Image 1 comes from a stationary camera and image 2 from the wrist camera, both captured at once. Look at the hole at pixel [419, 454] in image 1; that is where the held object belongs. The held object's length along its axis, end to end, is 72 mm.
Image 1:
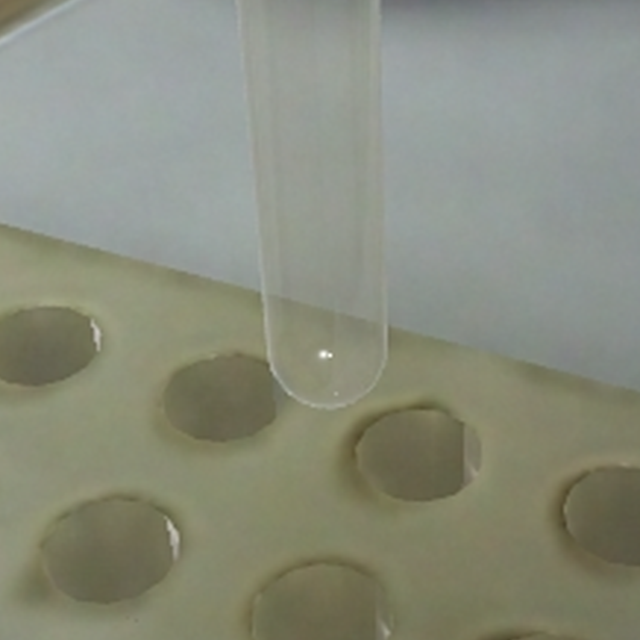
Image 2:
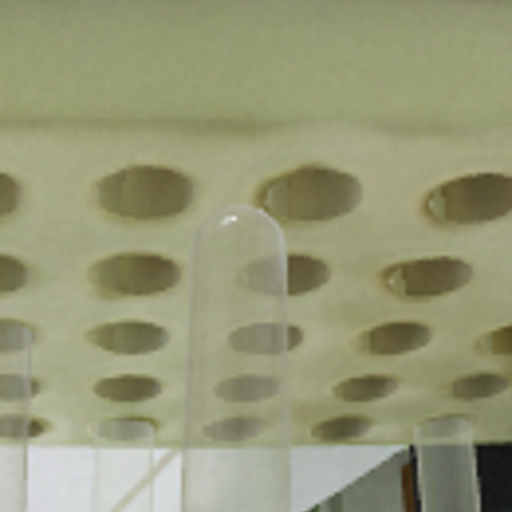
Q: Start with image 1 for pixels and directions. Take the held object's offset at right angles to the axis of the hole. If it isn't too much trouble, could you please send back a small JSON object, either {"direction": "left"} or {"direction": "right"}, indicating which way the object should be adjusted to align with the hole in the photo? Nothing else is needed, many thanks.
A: {"direction": "right"}
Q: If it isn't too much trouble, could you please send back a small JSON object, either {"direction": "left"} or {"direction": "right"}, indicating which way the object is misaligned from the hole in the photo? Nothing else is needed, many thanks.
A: {"direction": "left"}
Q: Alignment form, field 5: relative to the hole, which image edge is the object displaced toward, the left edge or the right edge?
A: Left edge
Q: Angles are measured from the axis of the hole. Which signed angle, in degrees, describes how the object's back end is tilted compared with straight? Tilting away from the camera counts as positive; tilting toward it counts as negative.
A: +8°
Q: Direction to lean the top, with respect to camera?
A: Toward the camera.
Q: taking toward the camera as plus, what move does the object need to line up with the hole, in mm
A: +4.7 mm
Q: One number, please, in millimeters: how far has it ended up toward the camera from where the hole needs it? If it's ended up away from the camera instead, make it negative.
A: -4.7 mm
